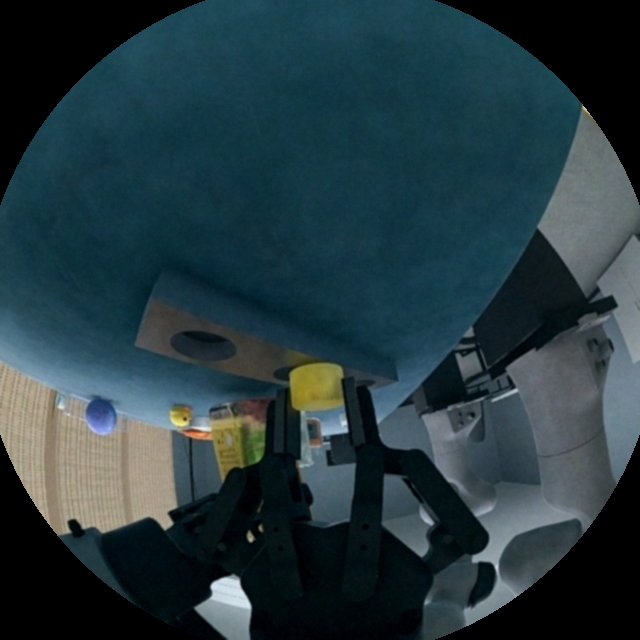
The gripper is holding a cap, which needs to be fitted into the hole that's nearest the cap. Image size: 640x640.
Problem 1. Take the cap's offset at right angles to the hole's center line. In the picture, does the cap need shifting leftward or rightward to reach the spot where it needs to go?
It needs shifting leftward.

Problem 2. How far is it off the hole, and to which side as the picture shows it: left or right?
9.6 mm to the right

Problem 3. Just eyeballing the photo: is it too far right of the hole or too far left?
It's too far right.

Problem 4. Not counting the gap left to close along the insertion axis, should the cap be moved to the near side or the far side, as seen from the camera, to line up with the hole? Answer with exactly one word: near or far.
far
